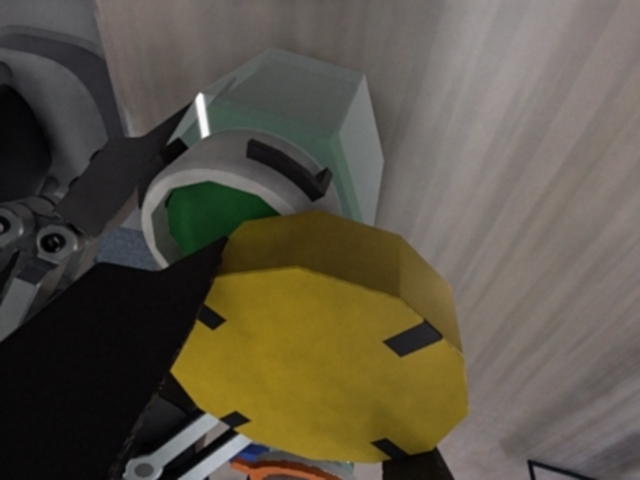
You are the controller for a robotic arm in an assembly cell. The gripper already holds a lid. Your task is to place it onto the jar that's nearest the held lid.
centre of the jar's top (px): [230, 255]
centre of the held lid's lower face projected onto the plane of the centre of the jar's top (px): [323, 313]
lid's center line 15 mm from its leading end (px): [308, 375]

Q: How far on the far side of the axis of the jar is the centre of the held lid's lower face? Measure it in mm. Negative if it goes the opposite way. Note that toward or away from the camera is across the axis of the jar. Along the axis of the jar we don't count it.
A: 7

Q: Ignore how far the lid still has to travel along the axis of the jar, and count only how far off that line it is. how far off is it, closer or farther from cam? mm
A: farther, 7 mm

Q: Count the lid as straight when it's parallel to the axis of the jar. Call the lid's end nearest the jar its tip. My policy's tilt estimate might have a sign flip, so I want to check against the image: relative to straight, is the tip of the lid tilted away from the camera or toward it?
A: The tip is tilted away from the camera.

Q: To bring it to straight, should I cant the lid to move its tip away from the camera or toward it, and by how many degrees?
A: Tip toward the camera, 4°
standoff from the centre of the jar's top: 2 mm
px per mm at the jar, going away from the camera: 2.9
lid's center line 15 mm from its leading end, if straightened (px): [307, 377]
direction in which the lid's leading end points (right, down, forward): [0.19, -0.56, 0.81]

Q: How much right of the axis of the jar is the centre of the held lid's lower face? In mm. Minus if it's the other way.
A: 26
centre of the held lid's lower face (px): [321, 321]
